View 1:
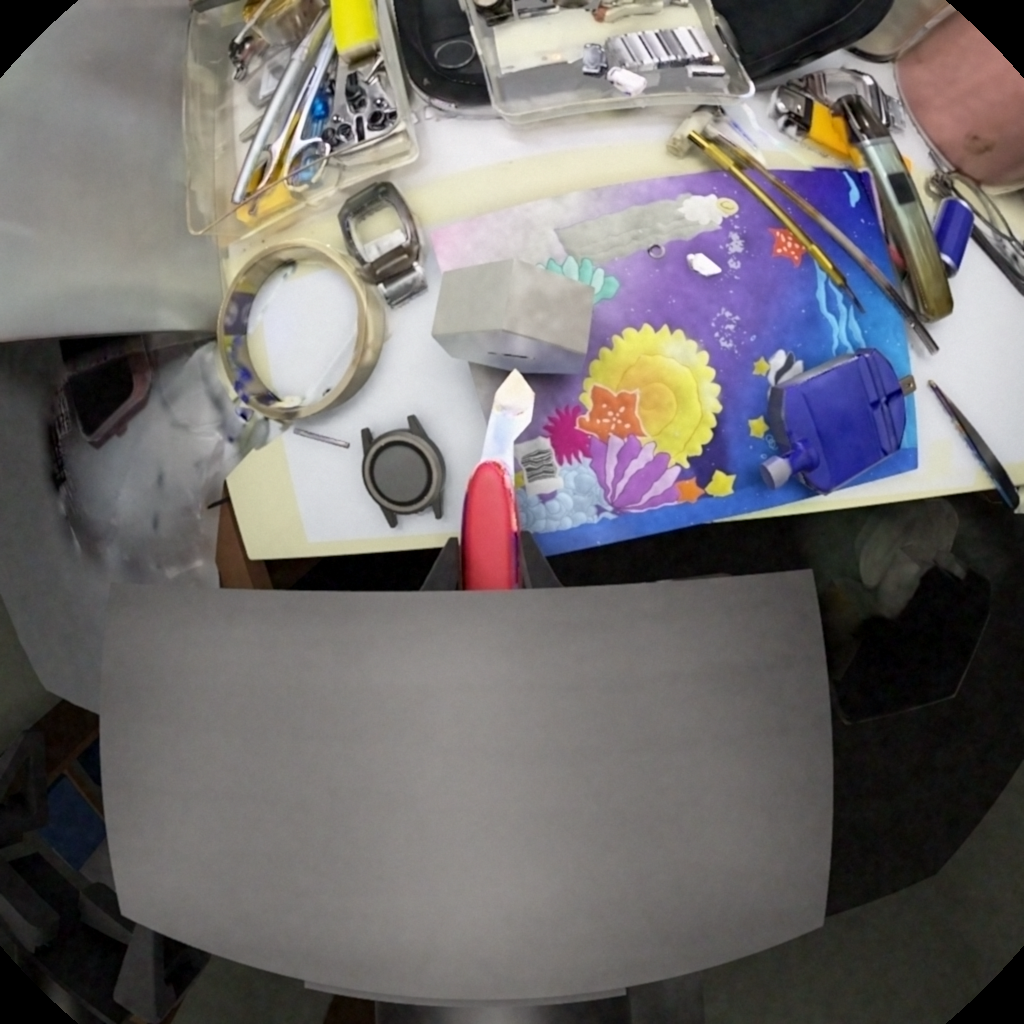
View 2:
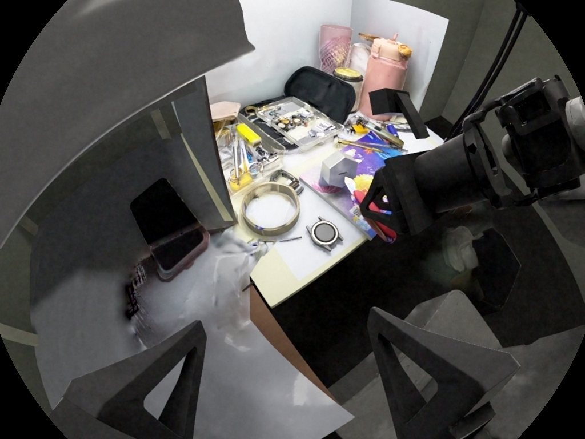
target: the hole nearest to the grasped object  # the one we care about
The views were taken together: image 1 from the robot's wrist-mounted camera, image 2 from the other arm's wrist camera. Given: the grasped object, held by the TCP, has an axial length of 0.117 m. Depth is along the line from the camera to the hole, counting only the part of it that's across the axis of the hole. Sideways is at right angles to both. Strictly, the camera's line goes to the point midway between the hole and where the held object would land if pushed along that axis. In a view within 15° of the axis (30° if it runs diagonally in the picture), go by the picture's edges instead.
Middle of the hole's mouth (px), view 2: (343, 173)
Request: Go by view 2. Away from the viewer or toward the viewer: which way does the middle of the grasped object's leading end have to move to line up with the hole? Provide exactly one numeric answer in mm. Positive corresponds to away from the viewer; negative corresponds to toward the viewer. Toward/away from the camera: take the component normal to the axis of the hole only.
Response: -4.9
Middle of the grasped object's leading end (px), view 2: (345, 177)
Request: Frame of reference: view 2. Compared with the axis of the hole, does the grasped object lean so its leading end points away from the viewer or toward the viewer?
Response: Toward
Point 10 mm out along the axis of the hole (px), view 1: (506, 385)
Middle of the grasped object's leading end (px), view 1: (515, 368)
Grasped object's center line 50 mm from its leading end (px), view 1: (506, 513)
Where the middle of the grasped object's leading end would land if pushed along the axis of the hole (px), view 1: (517, 359)
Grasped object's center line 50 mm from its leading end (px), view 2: (365, 201)
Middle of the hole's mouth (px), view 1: (511, 355)
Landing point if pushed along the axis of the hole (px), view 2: (344, 175)
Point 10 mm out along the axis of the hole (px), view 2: (347, 176)
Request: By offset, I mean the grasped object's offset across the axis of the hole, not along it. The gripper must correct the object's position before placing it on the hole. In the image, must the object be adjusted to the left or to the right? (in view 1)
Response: To the left
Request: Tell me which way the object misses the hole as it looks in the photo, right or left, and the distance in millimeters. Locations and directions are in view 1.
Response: Right, 2.2 millimeters
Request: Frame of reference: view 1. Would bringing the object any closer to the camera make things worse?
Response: No
